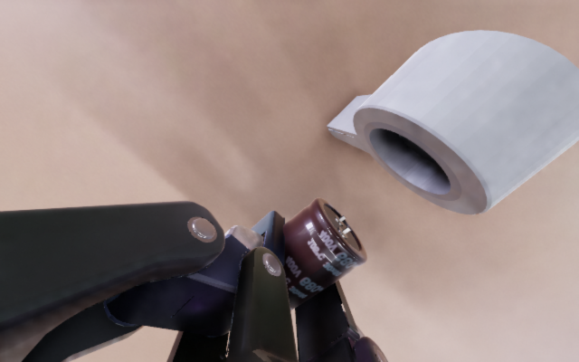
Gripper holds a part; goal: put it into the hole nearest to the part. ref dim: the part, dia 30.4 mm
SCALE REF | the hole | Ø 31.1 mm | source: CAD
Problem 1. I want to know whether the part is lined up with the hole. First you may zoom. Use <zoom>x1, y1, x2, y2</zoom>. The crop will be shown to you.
<zoom>180, 40, 460, 320</zoom>
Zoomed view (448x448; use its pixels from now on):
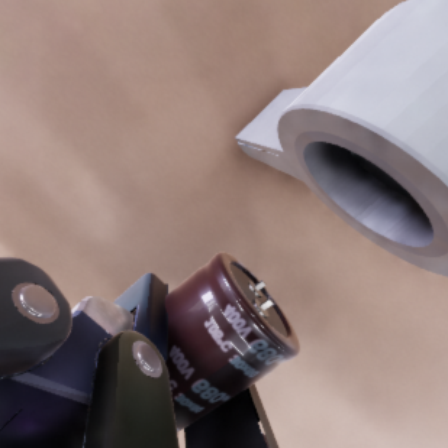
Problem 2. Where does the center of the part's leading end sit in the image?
(267, 290)
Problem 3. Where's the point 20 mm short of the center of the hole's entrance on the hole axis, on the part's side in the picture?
(288, 256)
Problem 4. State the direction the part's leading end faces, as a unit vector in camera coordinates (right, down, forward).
[0.71, -0.65, -0.27]
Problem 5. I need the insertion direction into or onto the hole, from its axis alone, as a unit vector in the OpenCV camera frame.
[0.71, -0.69, -0.14]
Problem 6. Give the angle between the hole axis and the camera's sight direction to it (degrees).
71 deg
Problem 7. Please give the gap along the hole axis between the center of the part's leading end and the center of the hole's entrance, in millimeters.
29.3 mm
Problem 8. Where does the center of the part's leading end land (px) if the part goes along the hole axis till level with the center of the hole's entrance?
(360, 210)
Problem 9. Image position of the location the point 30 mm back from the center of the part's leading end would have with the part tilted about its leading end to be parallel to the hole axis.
(182, 364)
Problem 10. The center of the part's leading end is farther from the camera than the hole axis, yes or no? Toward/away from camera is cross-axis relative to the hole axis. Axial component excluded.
yes
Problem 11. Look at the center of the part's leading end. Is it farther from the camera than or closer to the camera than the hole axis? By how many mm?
farther, 7.1 mm
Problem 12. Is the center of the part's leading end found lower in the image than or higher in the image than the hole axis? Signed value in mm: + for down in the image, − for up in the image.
+2.9
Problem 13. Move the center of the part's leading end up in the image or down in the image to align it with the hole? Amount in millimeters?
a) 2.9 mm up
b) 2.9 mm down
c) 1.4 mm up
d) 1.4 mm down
a
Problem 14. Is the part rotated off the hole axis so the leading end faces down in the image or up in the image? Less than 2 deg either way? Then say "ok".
down
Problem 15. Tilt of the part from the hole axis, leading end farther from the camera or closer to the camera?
closer
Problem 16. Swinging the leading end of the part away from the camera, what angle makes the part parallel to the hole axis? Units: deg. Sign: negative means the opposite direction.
+7
